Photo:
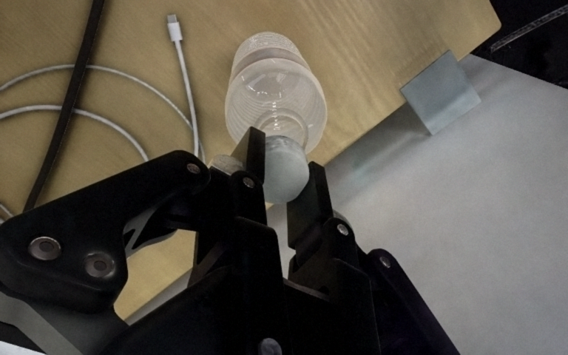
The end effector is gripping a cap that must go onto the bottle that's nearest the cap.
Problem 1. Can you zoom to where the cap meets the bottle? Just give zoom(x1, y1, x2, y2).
zoom(180, 50, 330, 200)
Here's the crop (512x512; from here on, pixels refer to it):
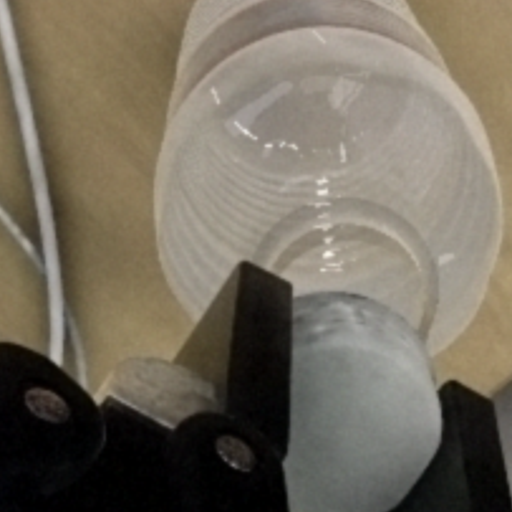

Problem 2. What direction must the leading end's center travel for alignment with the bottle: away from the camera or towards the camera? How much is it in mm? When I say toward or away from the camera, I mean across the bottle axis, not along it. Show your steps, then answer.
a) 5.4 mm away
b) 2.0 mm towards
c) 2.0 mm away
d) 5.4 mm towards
Leading end at [326, 395], bottle at [343, 302]
Gap along the axis ≈ 34.9 mm
Pushed straight on, it lands at [314, 294]
Its miss has a component of 11.8 px towards the camera
Scale that way ≈ 6.04 px/mm
Offset = 11.8 / 6.04 = 2.0 mm
So: c

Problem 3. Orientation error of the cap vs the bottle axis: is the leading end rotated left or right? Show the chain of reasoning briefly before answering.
Leading end at [326, 395]
10 mm back along its center line: [335, 429]
If it were straight, that would be at [331, 431]
The difference has a component of 4.4 px right
At about 8.07 px/mm, that's 4.4 / 8.07 = 0.5 mm
Its tail end leans asin(0.5 / 10) = 3° that way, so its leading end points left
So: left
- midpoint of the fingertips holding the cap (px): [333, 381]
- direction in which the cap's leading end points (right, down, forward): [-0.13, -0.45, 0.89]
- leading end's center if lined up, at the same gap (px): [362, 403]
